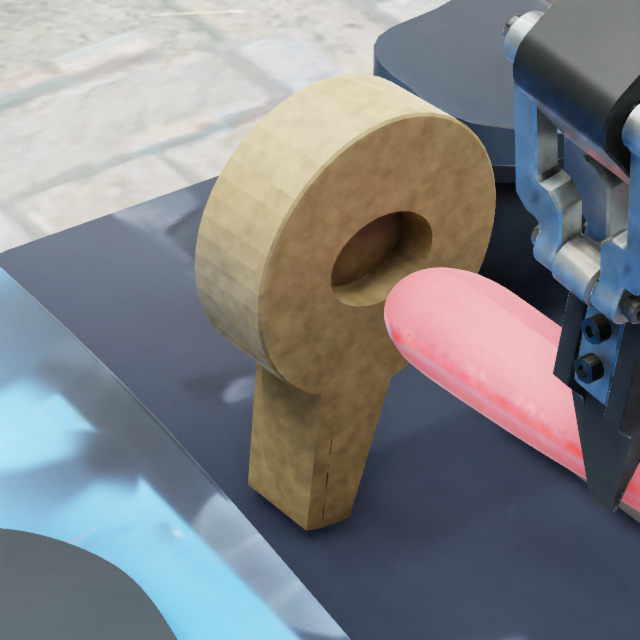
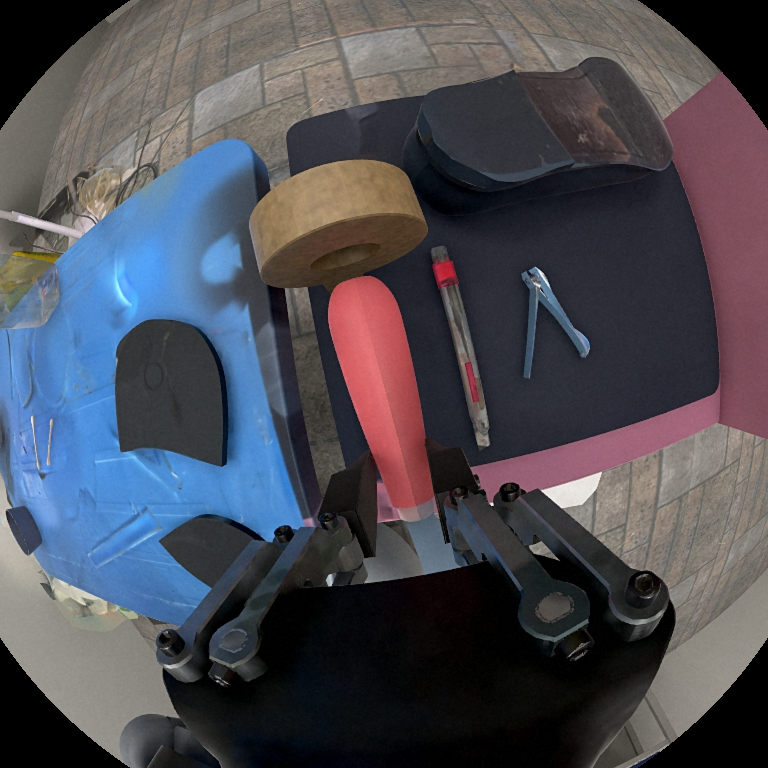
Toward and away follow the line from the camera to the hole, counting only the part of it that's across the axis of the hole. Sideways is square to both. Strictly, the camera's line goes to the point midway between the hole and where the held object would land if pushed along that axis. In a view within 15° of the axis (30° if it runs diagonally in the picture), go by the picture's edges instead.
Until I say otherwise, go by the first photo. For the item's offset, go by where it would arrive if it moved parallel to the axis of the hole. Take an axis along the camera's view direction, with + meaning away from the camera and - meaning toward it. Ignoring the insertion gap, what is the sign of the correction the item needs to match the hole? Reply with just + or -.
-

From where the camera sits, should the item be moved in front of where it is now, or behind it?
in front

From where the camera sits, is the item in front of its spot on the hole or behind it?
behind

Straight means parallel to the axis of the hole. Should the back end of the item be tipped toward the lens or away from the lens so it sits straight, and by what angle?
Away from the lens, 2°

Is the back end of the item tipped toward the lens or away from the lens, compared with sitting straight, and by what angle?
Toward the lens, 2°

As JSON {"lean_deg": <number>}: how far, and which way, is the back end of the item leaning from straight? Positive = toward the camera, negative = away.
{"lean_deg": 2}

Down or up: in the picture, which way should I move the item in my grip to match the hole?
up

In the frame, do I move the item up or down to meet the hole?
up
